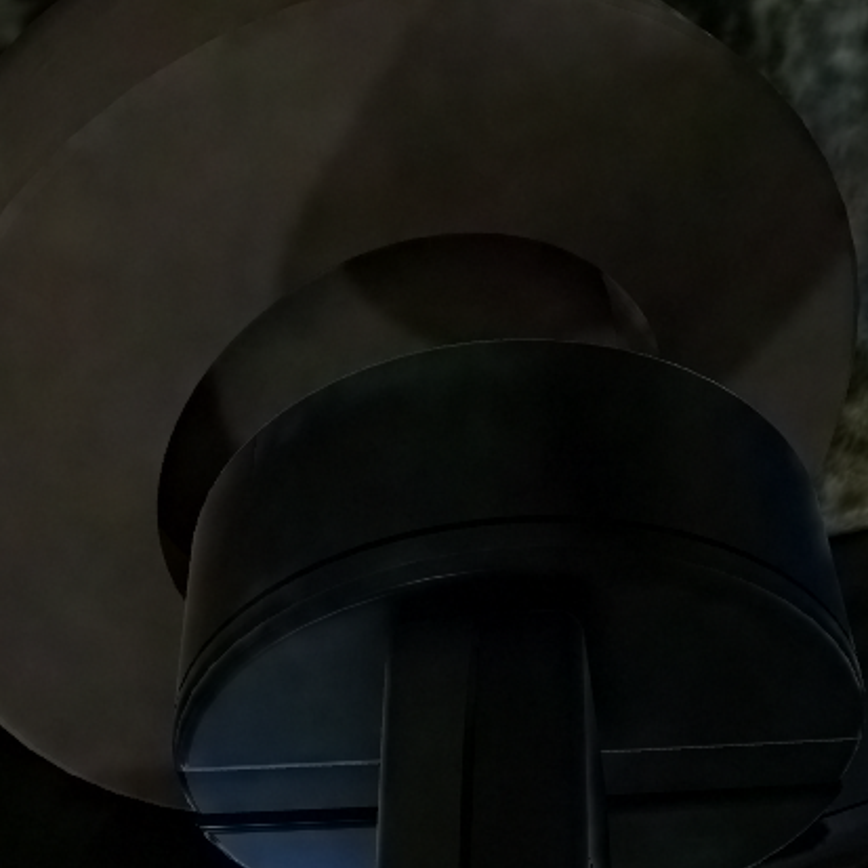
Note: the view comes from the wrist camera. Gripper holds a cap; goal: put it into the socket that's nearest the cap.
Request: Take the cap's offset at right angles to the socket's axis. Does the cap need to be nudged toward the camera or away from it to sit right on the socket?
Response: Away from it
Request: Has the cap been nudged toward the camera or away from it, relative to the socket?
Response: Toward it
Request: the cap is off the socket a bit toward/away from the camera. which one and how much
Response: toward, 7.1 mm
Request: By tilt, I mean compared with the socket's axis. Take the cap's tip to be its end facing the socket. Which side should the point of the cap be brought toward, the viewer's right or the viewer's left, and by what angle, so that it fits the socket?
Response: The viewer's left, 20°
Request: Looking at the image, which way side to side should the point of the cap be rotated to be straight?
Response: Left
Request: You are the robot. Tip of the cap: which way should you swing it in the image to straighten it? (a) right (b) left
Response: b
